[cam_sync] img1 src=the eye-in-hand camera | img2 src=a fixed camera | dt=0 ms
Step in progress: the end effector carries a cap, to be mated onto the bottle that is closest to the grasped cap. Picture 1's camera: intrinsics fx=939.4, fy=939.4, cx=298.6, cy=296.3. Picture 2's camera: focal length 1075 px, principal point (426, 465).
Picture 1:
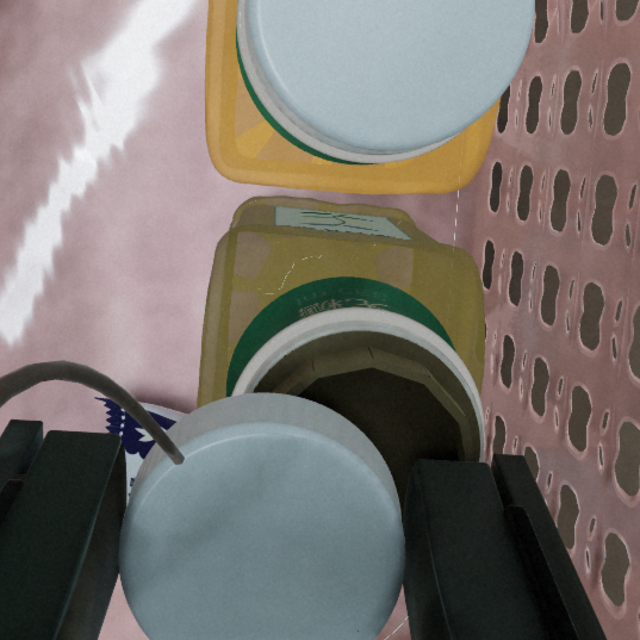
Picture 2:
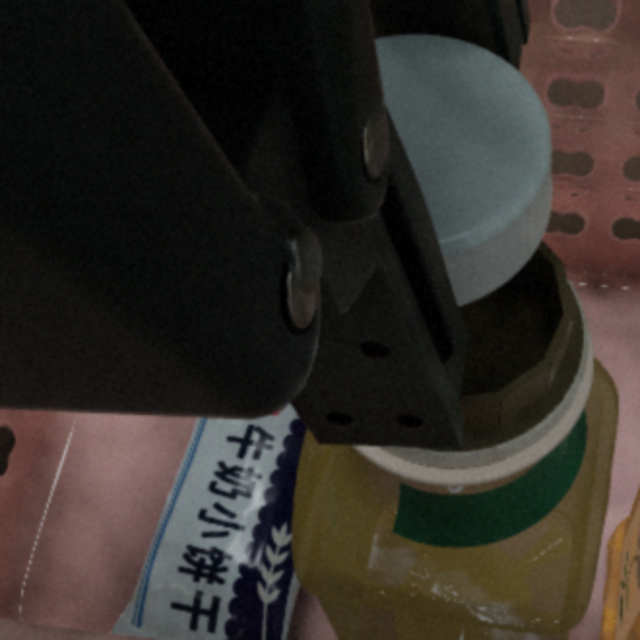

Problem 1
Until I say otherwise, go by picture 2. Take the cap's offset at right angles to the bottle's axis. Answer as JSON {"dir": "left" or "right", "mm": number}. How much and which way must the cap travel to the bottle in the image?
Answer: {"dir": "right", "mm": 5}
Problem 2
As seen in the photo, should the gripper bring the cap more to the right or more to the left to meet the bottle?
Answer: It should bring it more to the right.
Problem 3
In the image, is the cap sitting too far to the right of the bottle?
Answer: No
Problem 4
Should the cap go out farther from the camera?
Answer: No
